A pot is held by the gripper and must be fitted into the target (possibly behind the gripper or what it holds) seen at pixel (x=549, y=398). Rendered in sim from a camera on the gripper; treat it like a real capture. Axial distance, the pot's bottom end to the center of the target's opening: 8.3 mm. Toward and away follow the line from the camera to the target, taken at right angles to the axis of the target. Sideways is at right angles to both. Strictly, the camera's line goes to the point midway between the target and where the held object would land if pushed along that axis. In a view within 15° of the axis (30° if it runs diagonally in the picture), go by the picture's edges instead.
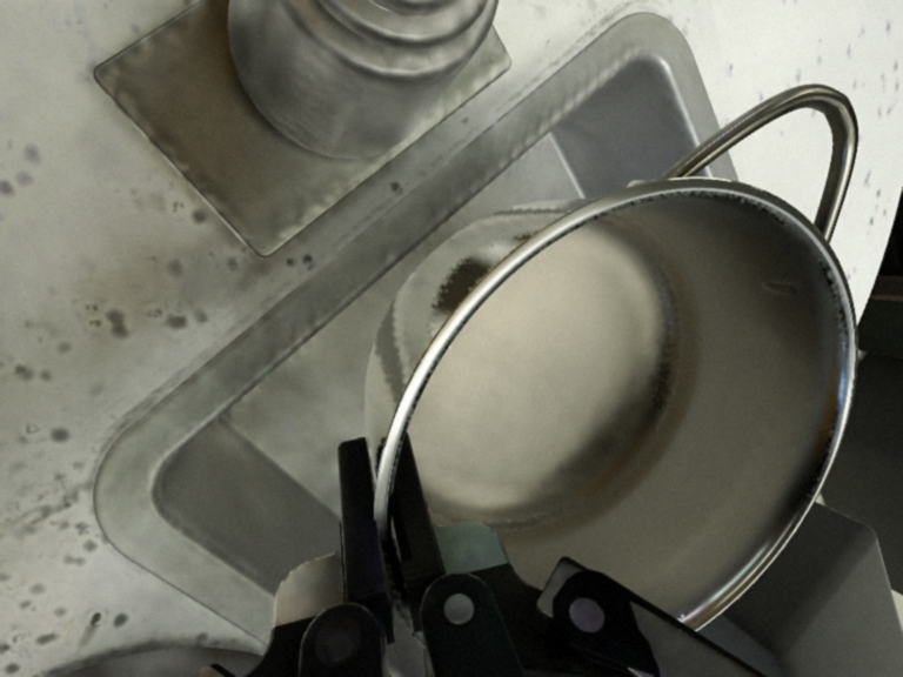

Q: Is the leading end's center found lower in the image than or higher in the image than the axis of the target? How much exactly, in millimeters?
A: 5 mm higher
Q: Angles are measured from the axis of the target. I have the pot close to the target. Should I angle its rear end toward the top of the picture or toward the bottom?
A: Top
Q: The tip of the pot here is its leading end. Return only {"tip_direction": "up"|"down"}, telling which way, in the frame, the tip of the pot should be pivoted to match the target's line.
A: {"tip_direction": "down"}
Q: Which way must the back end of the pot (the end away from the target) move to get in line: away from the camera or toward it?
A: Away from the camera
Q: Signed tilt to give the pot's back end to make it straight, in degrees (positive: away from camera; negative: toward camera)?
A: +2°
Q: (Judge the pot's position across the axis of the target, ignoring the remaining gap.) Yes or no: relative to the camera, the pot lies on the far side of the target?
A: No
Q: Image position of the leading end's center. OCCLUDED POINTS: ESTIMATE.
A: (529, 374)
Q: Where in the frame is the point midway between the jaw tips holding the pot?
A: (377, 462)
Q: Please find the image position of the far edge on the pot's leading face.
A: (627, 423)
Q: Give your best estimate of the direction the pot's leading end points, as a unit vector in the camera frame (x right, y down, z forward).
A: [-0.31, -0.30, 0.90]
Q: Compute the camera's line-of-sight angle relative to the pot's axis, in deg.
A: 36
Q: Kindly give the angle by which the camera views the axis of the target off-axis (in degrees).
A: 40
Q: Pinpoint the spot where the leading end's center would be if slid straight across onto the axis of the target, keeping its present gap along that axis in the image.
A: (562, 404)
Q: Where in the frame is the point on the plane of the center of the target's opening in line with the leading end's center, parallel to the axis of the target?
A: (517, 369)
